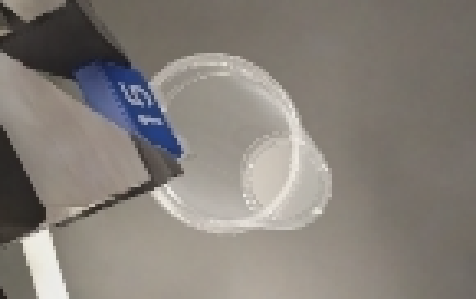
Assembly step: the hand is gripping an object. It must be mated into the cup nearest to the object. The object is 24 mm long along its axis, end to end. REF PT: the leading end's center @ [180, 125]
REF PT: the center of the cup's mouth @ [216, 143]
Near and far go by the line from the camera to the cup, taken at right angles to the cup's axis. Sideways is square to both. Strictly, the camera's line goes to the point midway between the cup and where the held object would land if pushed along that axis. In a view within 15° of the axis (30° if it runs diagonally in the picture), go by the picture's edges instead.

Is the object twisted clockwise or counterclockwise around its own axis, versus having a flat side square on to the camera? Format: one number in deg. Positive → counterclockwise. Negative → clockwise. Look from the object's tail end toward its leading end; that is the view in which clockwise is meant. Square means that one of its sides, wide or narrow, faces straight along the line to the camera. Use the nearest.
32
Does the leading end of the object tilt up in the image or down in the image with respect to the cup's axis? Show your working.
Leading end at [180, 125]
20 mm back along its center line: [119, 112]
If it were straight, that would be at [124, 94]
The difference has a component of 18.2 px down in the image
At about 4.48 px/mm, that's 18.2 / 4.48 = 4.1 mm
Its tail end leans asin(4.1 / 20) = 12° that way, so its leading end points up in the image
Answer: Up
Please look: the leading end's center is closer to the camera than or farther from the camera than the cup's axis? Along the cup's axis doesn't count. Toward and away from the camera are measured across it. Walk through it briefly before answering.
Leading end at [180, 125], cup at [216, 143]
Gap along the axis ≈ 3.2 mm
Pushed straight in, it lands at [188, 129]
Its miss has a component of 31.9 px farther from the camera
Scale that way ≈ 4.16 px/mm
Offset = 31.9 / 4.16 = 7.7 mm
Answer: Farther
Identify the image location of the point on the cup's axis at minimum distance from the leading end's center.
[209, 139]
